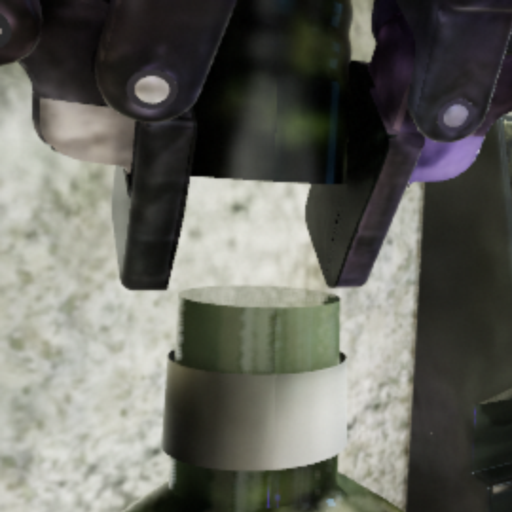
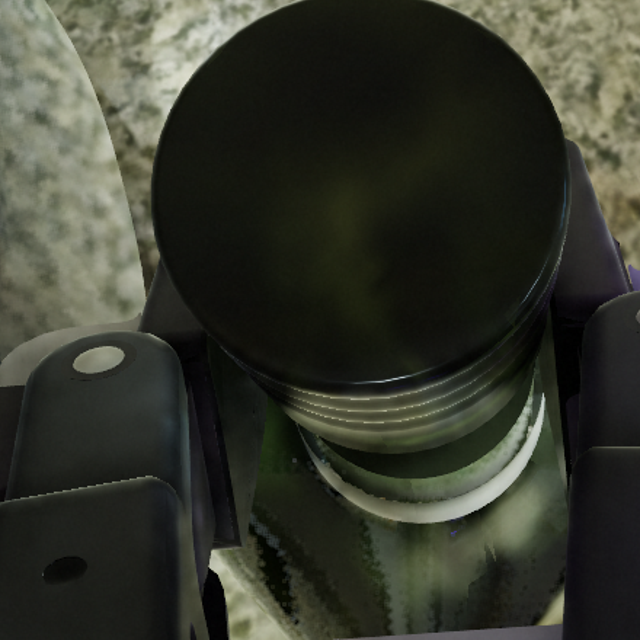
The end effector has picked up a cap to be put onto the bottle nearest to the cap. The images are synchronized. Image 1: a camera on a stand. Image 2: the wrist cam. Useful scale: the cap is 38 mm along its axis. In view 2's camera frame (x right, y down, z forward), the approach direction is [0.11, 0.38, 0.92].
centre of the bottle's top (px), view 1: (261, 295)
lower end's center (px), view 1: (256, 178)
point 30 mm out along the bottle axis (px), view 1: (266, 120)
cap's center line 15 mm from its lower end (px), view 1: (258, 88)
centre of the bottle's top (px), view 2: (409, 351)
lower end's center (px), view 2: (389, 292)
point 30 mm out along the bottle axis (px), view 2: (396, 284)
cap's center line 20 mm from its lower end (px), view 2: (374, 240)
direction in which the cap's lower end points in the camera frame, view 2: [0.12, 0.36, 0.93]
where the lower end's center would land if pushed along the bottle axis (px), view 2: (399, 335)
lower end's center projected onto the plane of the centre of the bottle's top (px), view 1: (253, 294)

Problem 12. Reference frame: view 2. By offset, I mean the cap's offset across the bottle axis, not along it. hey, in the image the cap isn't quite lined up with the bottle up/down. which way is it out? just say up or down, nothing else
up

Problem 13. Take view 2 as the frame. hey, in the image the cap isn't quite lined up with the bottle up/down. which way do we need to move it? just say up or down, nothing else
down

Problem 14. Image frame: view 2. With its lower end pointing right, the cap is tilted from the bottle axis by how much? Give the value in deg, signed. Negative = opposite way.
1

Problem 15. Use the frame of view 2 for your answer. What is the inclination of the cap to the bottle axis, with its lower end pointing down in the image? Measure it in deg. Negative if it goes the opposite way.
-1
